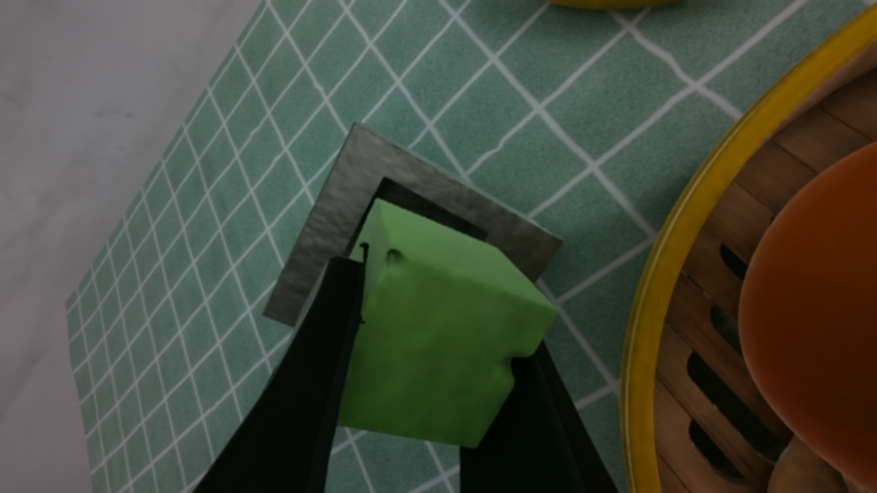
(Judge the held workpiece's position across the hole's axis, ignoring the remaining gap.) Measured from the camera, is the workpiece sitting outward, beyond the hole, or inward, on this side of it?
Inward
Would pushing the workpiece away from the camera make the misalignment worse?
No
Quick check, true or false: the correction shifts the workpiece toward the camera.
False
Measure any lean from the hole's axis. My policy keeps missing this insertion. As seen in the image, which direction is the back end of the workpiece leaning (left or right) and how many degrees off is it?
Right, 7 degrees
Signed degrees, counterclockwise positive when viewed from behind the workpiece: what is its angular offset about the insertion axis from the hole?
+4
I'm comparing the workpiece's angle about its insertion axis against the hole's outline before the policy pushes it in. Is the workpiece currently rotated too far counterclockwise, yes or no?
Yes.
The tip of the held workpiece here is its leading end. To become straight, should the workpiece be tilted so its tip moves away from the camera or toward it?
It should be tilted so its tip moves away from the camera.
